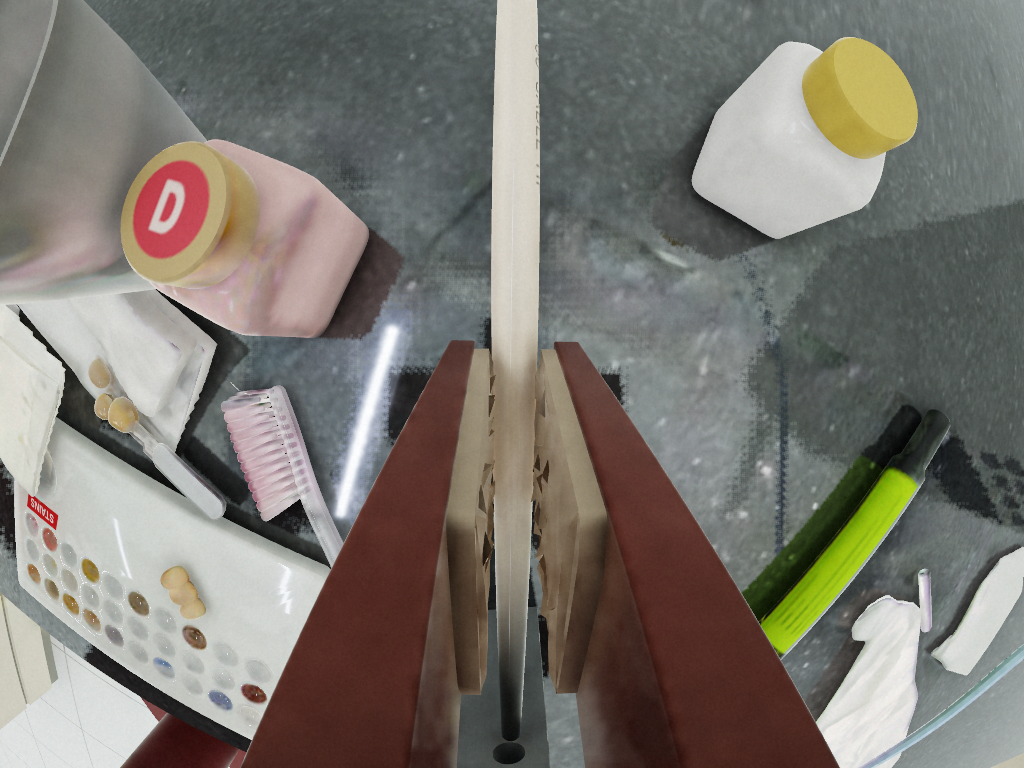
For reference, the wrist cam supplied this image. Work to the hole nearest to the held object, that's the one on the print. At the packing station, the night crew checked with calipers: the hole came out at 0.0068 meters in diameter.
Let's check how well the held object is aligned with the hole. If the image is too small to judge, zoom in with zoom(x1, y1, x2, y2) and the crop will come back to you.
zoom(400, 568, 600, 768)
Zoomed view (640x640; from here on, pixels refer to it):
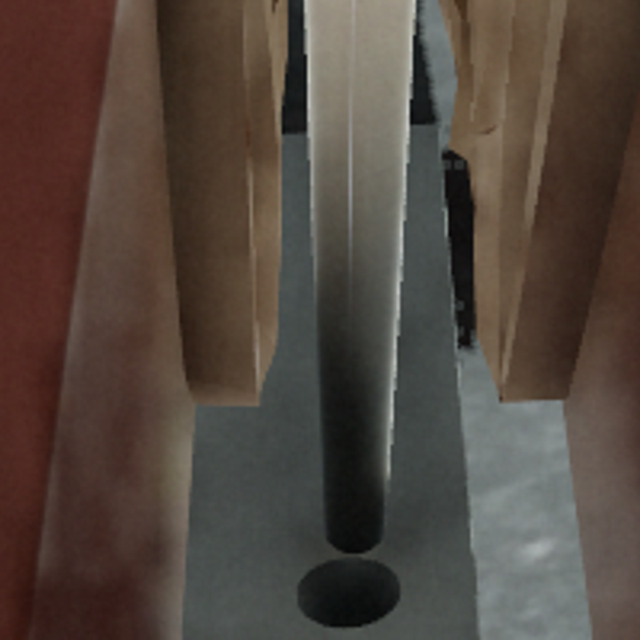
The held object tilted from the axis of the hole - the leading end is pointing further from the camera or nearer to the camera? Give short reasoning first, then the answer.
If it were straight, the held object would be seen about 45° from end-on
It's seen about 36° from end-on
Its rear end leans 45 - 36 = 9° nearer to the camera, so its leading end points further from the camera
Final answer: Further
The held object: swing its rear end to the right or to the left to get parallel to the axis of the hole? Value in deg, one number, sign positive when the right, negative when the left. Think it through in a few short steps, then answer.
Leading end at (354, 542)
30 mm back along its center line: (357, 240)
If it were straight, that would be at (309, 195)
The difference has a component of 40.6 px to the right
At about 17.4 px/mm, that's 40.6 / 17.4 = 2.3 mm
Its rear end leans asin(2.3 / 30) = 4° that way, so its leading end points to the left
Final answer: -4
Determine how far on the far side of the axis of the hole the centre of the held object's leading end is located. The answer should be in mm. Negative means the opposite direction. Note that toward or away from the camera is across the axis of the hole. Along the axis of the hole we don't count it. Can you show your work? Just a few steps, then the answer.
Leading end at (354, 542), hole at (348, 592)
Gap along the axis ≈ 0.3 mm
Pushed straight in, it lands at (354, 545)
Its miss has a component of 46.0 px further from the camera
Scale that way ≈ 9.99 px/mm
Offset = 46.0 / 9.99 = 4.6 mm
Final answer: 4.6
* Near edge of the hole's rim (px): (353, 628)
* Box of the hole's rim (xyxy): [295, 557, 401, 628]
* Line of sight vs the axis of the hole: 43°
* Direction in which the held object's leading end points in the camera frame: [-0.01, 0.97, 0.23]
